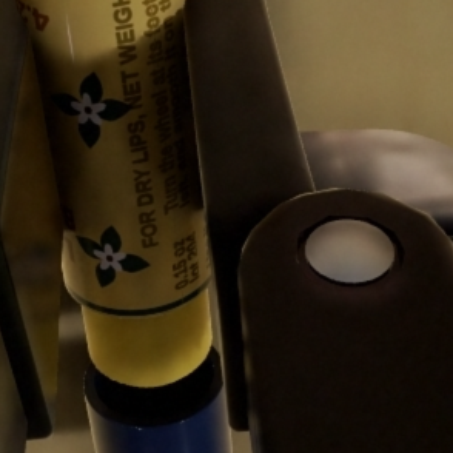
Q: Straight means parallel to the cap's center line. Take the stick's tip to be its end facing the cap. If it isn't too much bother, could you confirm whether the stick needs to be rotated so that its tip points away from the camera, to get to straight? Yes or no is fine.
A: No
